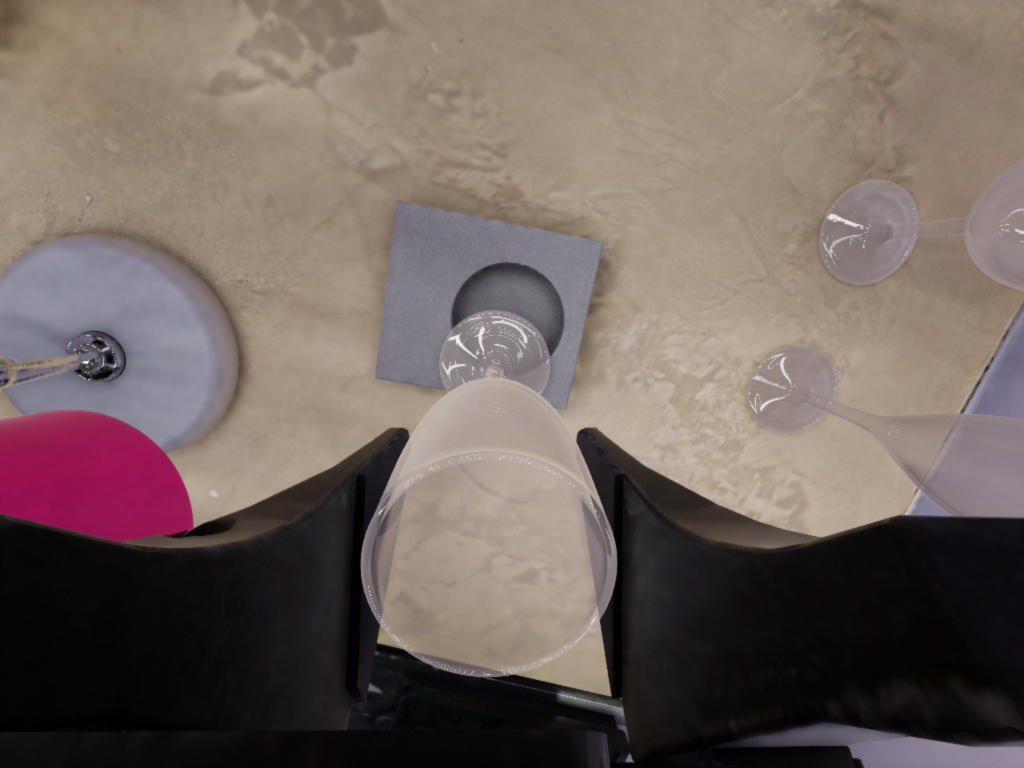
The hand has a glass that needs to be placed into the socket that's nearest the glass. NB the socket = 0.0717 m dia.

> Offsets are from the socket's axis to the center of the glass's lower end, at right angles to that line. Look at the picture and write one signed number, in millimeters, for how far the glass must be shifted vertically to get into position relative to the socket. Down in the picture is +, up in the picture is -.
-27.8 mm
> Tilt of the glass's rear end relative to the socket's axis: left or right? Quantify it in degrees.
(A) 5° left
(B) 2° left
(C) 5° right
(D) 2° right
B
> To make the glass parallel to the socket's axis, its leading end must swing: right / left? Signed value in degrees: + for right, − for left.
-2
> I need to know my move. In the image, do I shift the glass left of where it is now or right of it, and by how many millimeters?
Right of it, 8.2 mm
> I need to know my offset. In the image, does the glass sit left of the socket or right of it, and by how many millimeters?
Left of it, 8.2 mm
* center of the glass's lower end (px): [495, 365]
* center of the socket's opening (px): [507, 321]
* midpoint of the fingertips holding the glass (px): [493, 420]
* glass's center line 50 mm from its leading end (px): [494, 384]
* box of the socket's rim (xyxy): [451, 262, 564, 376]
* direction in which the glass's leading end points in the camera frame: [-0.02, -0.24, 0.97]
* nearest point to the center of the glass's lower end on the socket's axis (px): [507, 321]
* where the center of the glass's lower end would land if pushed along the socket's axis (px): [495, 364]
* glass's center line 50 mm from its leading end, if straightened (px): [496, 384]
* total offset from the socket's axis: 29.0 mm
